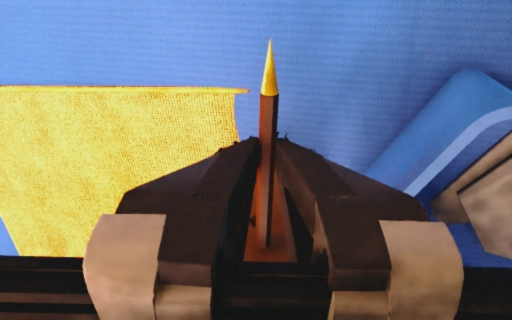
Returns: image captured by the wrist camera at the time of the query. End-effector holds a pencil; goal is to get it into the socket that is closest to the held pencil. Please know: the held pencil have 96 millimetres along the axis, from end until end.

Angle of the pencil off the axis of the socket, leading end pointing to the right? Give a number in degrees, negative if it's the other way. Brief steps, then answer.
Leading end at (262, 244)
50 mm back along its center line: (267, 153)
If it were straight, that would be at (286, 155)
The difference has a component of 18.7 px to the left
At about 2.5 px/mm, that's 18.7 / 2.5 = 7.5 mm
Its rear end leans asin(7.5 / 50) = 9° that way, so its leading end points to the right
So: +9
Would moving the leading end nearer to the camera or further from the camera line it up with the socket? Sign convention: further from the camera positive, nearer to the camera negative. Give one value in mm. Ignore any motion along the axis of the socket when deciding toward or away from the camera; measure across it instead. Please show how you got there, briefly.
Leading end at (262, 244), socket at (258, 222)
Gap along the axis ≈ 2.1 mm
Pushed straight in, it lands at (261, 247)
Its miss has a component of 23.6 px nearer to the camera
Scale that way ≈ 1.41 px/mm
Offset = 23.6 / 1.41 = 16.7 mm
So: +16.7
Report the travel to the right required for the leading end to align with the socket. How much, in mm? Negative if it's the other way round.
-4.6
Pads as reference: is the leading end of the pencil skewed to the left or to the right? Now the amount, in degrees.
left, 1°
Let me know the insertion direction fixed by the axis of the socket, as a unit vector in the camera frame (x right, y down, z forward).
[-0.18, 0.82, 0.54]
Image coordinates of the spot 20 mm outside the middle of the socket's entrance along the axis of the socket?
(266, 191)
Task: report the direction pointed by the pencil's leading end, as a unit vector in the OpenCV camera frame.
[-0.03, 0.84, 0.54]
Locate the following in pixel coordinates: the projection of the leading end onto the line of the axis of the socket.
(259, 219)
